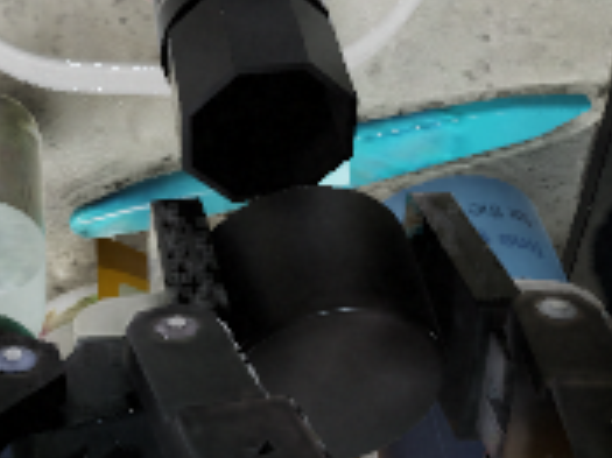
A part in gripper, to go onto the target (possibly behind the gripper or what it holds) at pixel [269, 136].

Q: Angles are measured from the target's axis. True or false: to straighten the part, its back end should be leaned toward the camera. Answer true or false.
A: false
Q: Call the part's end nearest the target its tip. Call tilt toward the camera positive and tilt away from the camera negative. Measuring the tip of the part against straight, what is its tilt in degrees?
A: -6°
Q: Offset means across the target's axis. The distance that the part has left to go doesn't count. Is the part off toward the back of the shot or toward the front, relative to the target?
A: Toward the back
